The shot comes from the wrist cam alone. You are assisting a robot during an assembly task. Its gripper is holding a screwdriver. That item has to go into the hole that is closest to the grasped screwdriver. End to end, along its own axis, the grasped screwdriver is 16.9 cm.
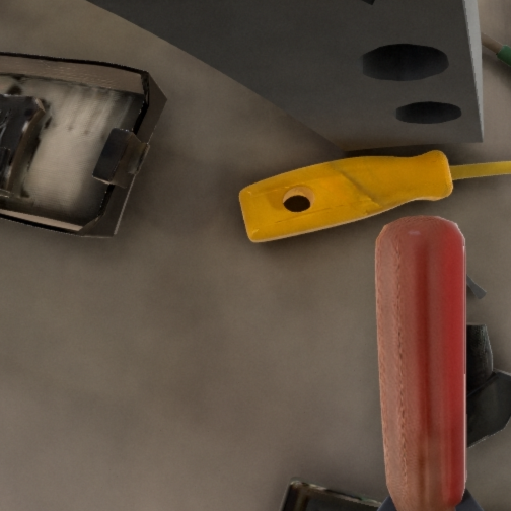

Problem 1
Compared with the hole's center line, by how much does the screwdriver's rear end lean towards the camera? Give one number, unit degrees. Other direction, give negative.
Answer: 0
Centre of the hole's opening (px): [403, 63]
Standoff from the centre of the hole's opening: 34.1 mm
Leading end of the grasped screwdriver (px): [420, 215]
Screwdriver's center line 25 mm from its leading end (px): [422, 339]
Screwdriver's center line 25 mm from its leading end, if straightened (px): [422, 339]

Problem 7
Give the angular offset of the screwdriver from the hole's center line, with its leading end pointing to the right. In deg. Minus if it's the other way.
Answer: 0
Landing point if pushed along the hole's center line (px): [420, 60]

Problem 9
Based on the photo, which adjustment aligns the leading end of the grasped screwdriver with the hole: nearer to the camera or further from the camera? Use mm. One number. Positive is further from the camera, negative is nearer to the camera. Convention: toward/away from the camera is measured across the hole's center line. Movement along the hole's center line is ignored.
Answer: 1.5

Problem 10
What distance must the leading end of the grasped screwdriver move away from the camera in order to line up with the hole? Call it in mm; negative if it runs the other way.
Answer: 1.5
